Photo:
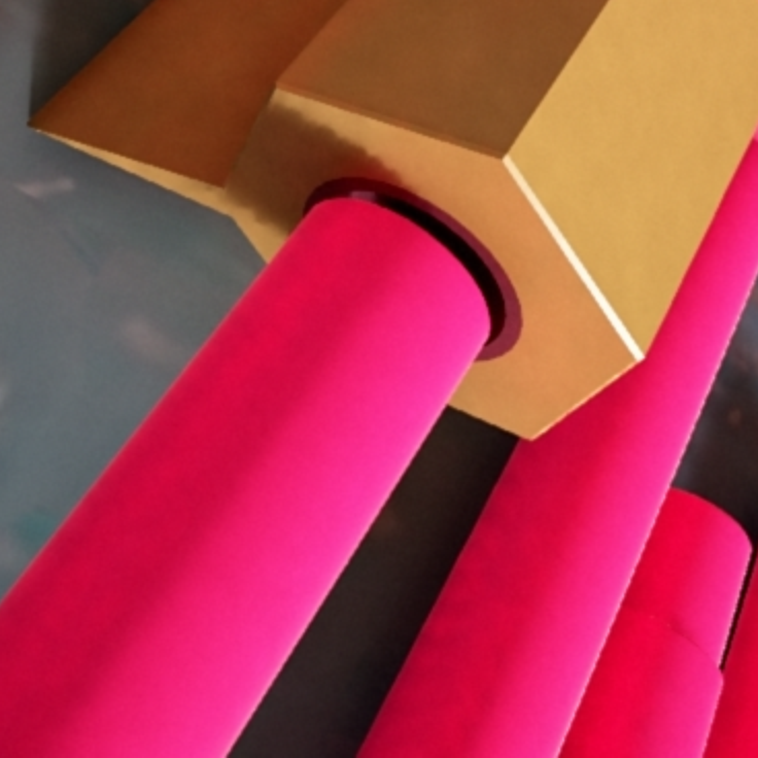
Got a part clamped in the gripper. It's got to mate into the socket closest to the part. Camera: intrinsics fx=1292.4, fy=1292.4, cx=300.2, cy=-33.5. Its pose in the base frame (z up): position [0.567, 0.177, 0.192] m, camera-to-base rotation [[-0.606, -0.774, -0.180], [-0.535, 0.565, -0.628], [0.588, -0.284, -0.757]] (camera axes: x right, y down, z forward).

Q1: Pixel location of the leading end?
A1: (396, 274)
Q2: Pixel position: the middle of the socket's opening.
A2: (408, 272)
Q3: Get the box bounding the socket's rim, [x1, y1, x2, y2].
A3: [317, 191, 505, 348]
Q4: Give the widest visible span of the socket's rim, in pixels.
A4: 218 px
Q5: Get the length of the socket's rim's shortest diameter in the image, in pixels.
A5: 113 px
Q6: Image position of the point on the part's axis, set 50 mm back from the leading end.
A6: (133, 646)
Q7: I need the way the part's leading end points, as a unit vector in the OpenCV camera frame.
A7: [0.56, -0.59, 0.58]
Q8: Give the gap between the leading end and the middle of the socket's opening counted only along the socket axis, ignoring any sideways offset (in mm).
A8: 4.5 mm
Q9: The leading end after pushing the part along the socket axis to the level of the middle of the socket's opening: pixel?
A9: (414, 248)
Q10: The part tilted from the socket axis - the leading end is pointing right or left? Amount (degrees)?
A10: Right, 0.8°
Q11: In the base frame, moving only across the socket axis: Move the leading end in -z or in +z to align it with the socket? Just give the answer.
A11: -z
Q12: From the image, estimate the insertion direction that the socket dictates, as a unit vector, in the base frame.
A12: [0.00, -1.00, 0.00]
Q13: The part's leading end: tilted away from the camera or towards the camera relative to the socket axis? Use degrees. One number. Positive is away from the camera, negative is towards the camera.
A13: -3.1
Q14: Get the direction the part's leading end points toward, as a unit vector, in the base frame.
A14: [0.01, -1.00, 0.05]
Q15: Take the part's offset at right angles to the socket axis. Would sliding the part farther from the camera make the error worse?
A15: No
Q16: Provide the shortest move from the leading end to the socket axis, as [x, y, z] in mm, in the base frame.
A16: [-3.3, 0.0, -4.1]
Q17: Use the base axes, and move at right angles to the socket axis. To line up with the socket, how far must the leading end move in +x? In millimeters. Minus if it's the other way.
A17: -3.3
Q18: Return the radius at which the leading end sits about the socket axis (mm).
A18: 5.3 mm
